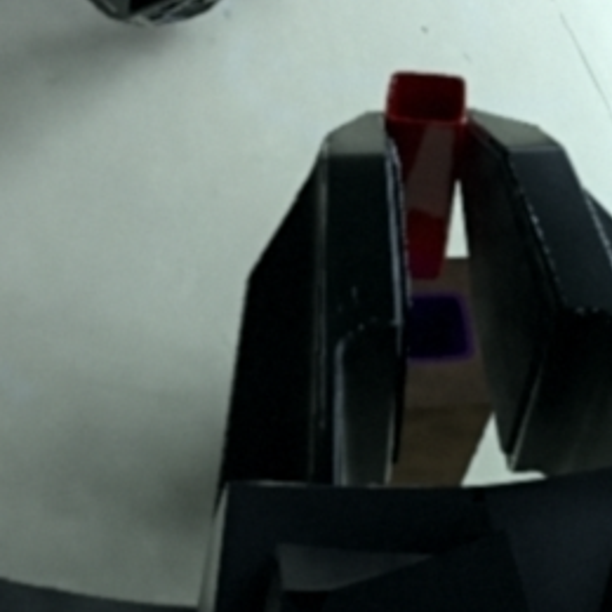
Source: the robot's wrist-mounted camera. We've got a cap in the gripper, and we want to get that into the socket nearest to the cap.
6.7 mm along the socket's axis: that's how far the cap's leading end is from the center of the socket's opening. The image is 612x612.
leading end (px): (413, 257)
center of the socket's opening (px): (427, 326)
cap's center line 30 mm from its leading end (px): (424, 124)
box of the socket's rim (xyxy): [387, 295, 470, 359]
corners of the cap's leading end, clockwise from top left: (387, 231), (445, 237), (441, 284), (380, 277)
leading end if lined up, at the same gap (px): (432, 302)
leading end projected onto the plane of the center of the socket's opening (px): (409, 282)

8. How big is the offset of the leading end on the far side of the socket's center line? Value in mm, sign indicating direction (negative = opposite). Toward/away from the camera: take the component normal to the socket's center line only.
+9.0

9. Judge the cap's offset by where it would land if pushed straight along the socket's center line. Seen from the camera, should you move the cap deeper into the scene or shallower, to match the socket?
Shallower

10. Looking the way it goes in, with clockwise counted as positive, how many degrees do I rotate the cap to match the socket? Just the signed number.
-12

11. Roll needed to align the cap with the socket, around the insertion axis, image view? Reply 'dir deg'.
ccw 12

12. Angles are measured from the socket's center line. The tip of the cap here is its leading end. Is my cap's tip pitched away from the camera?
Yes.

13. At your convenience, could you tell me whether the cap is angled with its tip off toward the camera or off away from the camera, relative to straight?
Away

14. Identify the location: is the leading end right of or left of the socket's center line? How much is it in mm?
left, 4.4 mm

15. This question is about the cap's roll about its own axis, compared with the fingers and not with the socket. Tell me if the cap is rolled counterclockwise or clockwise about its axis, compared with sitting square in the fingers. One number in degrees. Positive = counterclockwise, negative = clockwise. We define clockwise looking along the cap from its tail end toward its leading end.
-10

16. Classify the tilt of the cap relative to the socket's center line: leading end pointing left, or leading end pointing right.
right

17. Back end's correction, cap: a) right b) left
a
